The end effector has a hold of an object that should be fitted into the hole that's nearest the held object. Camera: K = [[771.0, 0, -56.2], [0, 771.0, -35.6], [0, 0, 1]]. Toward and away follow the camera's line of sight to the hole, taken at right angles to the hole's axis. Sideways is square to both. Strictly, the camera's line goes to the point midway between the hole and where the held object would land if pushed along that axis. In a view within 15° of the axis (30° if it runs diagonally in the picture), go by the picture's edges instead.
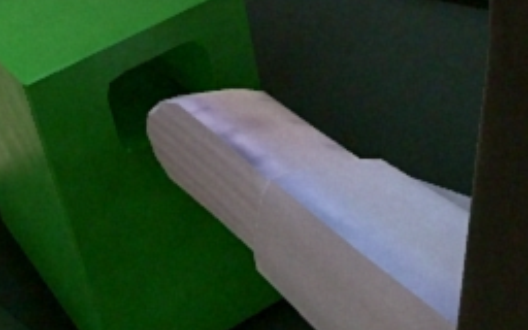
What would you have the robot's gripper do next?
Tilt the object's tail end 2° up in the image, pivoting on its leading end. Twist it 19° counterclockwise, as seen from its tail end. Move the object 1 mm closer to the camera. Then guide it straight in.
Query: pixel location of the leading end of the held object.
[192, 115]
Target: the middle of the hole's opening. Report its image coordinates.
[163, 95]
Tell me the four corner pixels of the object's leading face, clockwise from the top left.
[148, 95], [240, 82], [233, 134], [143, 148]
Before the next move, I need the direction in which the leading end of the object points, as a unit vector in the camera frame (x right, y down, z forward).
[-0.30, -0.28, 0.91]
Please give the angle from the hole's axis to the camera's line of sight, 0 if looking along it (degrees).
42°
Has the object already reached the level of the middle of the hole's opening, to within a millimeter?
no
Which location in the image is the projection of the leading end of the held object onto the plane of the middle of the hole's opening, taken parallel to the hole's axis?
[166, 97]
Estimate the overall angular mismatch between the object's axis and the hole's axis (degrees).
2°
